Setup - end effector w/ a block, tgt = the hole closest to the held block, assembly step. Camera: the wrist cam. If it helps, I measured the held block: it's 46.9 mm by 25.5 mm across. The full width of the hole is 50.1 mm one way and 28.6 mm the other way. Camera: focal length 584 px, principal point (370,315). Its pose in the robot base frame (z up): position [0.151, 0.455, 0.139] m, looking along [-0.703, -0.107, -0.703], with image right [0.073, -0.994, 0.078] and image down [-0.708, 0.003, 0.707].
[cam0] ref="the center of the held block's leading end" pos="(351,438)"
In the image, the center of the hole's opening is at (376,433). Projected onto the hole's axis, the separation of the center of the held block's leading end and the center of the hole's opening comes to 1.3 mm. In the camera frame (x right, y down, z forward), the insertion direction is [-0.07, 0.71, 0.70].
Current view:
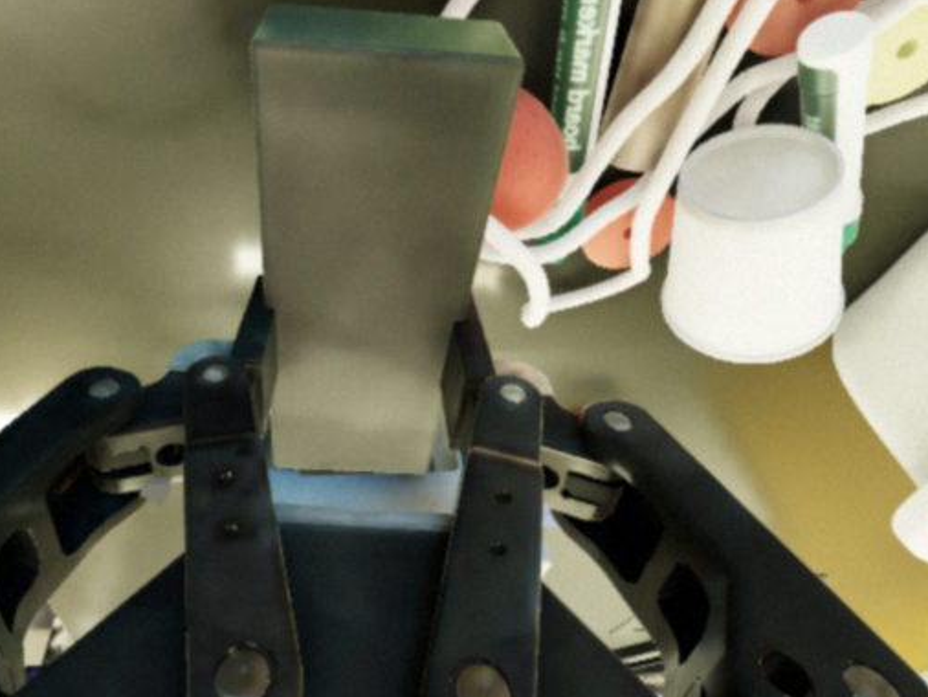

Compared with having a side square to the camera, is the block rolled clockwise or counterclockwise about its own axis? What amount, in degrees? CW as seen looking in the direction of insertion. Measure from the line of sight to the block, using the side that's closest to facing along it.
3° counterclockwise
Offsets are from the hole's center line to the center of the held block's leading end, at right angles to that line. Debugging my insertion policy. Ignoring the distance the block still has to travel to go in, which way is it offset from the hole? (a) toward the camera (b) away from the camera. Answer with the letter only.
a
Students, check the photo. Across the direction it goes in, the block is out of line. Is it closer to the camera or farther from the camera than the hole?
Closer
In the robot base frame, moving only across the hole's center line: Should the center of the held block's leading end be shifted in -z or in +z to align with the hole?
-z
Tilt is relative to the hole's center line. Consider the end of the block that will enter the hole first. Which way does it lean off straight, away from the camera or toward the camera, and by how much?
Toward the camera, 4°
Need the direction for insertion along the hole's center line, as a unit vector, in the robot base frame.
[-1.00, 0.00, 0.00]
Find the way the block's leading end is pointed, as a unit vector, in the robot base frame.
[-1.00, 0.01, 0.07]
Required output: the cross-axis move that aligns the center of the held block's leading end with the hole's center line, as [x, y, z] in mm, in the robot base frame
[0.0, -8.0, -2.4]
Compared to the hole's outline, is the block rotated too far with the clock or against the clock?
with
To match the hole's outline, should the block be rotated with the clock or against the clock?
against
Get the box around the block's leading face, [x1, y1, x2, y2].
[272, 404, 427, 476]
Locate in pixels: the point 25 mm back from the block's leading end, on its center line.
(356,385)
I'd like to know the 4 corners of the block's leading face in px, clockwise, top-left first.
(282,404), (422,411), (427,476), (272,469)
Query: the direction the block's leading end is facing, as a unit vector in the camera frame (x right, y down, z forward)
[-0.08, 0.76, 0.65]
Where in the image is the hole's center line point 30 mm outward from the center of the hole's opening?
(384,374)
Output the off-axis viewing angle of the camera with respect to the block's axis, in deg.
37
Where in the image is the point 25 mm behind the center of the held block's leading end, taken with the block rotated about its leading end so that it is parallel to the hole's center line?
(356,389)
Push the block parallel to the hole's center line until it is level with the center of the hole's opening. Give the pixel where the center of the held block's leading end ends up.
(351,440)
